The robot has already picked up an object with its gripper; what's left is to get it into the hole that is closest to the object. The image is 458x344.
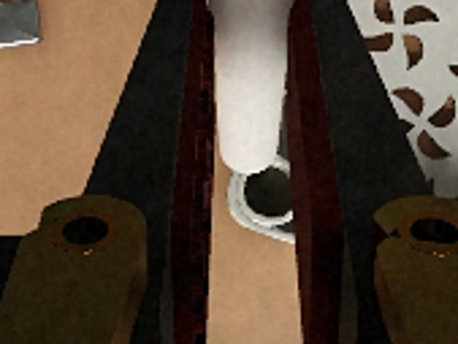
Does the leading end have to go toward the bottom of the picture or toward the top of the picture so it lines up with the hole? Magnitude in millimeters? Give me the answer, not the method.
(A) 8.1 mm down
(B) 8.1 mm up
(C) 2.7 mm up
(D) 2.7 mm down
A
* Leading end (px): (248,146)
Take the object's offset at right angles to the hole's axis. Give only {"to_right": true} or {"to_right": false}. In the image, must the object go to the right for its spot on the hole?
{"to_right": true}
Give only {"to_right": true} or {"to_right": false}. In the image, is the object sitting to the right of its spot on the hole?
{"to_right": false}
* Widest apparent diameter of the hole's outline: 55 px
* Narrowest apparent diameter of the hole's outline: 53 px
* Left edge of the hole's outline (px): (243,189)
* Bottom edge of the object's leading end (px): (248,174)
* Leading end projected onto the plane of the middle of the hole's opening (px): (241,154)
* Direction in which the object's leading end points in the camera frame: [0.07, 0.38, 0.92]
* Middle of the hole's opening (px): (271,189)
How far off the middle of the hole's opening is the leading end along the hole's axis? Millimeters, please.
Hard to tell from nearly end-on: probably 2 to 26 mm. A look from the side would help.
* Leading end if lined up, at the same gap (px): (280,185)
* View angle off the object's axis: 17°
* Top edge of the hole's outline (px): (270,162)
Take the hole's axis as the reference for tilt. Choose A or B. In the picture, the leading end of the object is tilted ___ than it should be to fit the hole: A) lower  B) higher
A
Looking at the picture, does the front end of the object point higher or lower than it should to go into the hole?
lower
